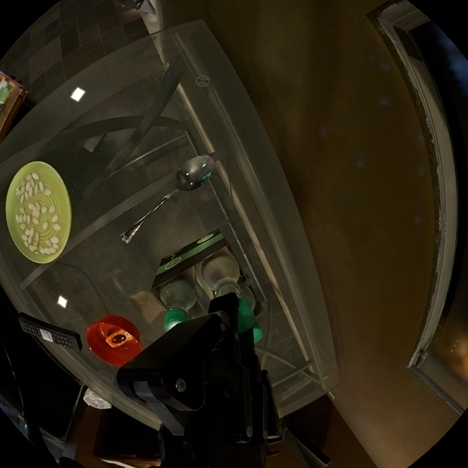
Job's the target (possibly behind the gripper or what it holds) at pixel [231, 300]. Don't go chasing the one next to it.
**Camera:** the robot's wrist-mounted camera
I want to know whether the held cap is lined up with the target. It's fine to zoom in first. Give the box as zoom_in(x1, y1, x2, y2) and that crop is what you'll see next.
zoom_in(180, 250, 280, 350)
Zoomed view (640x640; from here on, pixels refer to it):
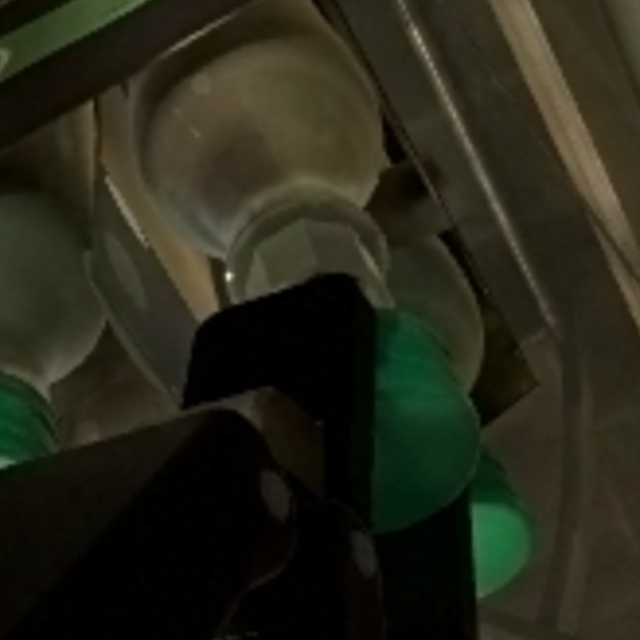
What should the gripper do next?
Tilt the held cap's tail end 4° nearer to the camera, pivoting on its leading end. Move the held cap 4.8 mm further from the camera. Then guide it straight on.
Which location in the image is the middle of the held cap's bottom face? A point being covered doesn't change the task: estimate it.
(353, 382)
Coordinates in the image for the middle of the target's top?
(328, 321)
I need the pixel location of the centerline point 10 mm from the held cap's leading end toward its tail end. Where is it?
(371, 431)
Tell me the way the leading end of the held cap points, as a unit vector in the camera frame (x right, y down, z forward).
[-0.22, -0.30, 0.93]
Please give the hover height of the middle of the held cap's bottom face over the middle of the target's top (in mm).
22.6
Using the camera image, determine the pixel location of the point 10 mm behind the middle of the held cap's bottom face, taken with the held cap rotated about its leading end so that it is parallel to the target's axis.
(371, 427)
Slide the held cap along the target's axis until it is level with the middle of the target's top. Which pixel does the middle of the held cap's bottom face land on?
(319, 295)
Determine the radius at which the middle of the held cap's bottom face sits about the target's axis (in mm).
4.8
